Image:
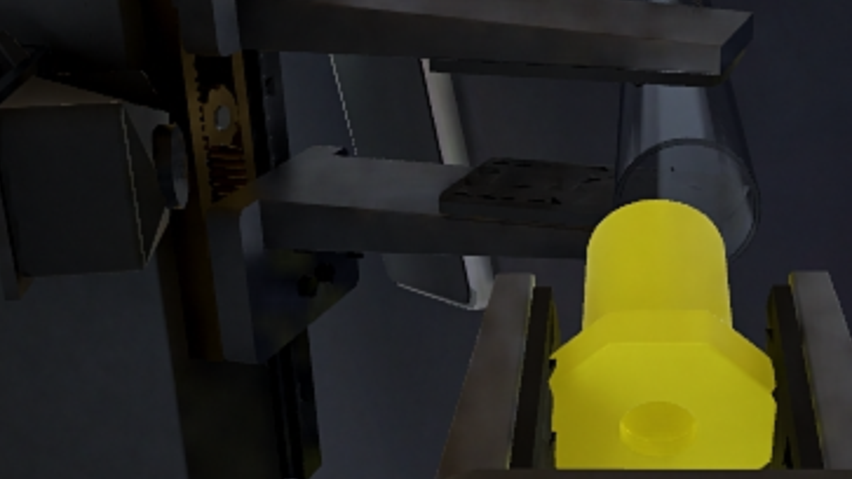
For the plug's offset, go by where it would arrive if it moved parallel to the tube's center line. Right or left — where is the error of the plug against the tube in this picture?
Left
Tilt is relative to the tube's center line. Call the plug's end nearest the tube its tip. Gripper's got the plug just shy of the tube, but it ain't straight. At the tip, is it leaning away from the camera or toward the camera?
Toward
